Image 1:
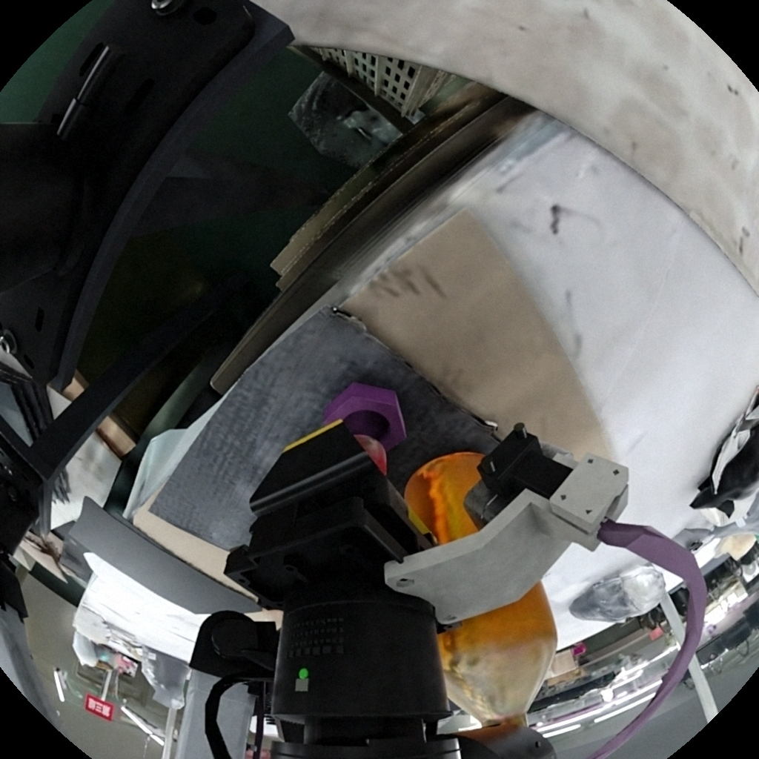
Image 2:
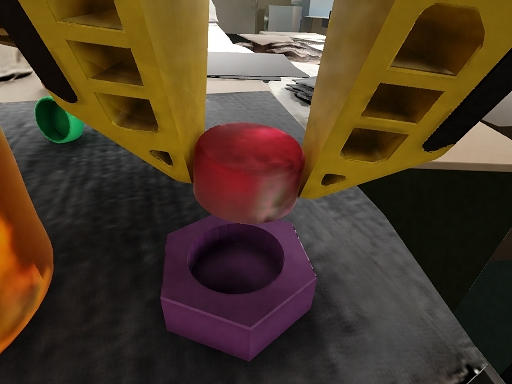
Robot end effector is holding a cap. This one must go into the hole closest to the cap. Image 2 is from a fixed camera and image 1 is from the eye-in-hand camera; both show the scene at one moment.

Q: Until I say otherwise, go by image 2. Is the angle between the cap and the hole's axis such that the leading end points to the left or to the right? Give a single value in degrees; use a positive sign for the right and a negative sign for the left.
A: -4.8
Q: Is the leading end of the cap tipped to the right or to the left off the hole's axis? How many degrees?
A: 4.8 degrees left
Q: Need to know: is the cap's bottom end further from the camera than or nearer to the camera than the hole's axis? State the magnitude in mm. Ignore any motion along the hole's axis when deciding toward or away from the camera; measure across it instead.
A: 3 mm further
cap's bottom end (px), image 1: (359,455)
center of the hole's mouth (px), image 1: (365,430)
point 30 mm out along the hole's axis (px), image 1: (365,462)
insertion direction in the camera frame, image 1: [-0.03, -0.51, 0.86]
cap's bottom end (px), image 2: (245,191)
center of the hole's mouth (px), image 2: (236,253)
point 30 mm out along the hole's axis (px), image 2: (236,181)
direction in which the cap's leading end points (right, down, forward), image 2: [-0.13, 0.80, 0.58]
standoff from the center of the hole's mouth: 25 mm
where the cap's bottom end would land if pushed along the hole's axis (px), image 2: (244,248)
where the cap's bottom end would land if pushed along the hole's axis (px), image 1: (359,429)
